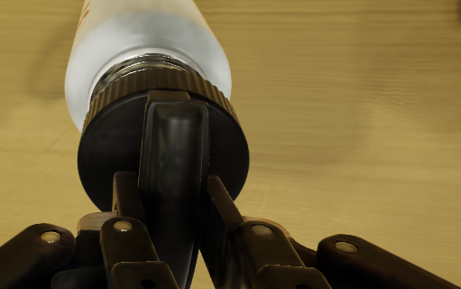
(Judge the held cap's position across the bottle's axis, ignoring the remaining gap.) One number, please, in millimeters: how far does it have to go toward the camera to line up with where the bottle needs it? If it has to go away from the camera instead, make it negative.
-2.9 mm

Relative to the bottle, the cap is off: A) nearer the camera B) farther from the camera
A

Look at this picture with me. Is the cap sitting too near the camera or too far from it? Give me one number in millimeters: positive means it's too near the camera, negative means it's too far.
+2.9 mm

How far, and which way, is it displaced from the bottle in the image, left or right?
2.6 mm right
